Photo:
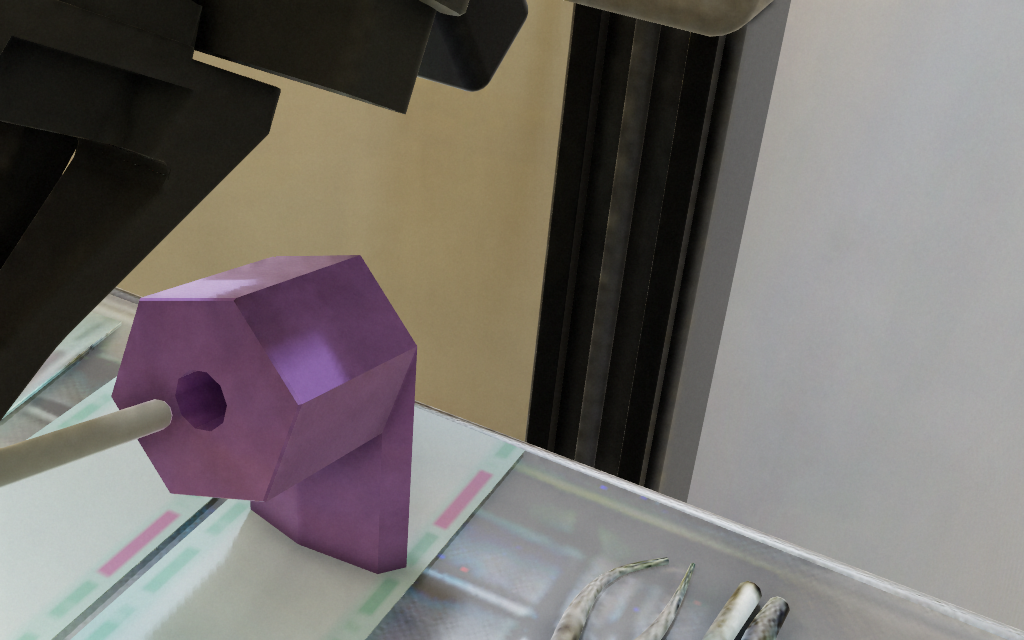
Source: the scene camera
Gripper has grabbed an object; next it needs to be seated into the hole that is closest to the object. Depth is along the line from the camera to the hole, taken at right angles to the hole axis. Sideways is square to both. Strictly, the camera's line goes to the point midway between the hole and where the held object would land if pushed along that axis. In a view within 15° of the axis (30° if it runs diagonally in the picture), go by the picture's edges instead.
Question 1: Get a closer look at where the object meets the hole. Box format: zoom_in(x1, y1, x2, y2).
zoom_in(0, 310, 240, 550)
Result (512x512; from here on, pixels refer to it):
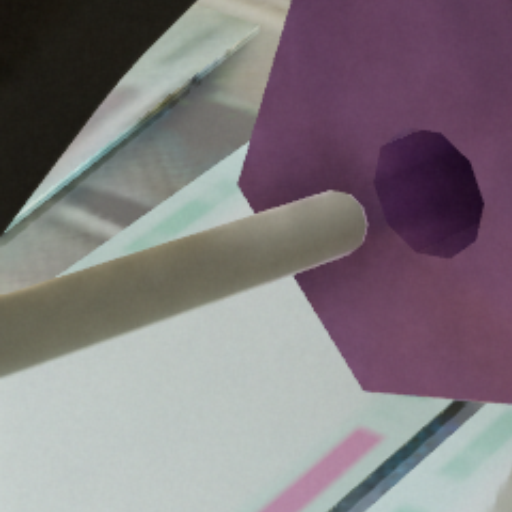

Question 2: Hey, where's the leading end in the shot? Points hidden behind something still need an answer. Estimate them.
(346, 220)

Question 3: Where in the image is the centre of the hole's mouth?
(428, 193)

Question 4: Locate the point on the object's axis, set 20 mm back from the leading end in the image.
(157, 284)

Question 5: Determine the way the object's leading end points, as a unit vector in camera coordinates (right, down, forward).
[0.45, -0.17, 0.88]

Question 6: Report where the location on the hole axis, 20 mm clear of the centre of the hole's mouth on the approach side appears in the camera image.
(255, 270)

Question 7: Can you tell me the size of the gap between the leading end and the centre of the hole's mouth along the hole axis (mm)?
5

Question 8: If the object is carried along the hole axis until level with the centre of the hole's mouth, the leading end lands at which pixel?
(385, 202)

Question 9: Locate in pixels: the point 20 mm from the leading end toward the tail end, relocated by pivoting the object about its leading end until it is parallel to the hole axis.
(164, 300)

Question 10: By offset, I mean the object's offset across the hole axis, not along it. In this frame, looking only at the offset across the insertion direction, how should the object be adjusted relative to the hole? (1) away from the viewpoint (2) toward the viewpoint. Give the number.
2

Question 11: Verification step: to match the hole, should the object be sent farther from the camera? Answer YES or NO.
NO

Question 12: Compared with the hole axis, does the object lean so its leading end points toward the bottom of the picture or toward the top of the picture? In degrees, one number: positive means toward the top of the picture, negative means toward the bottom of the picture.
-4
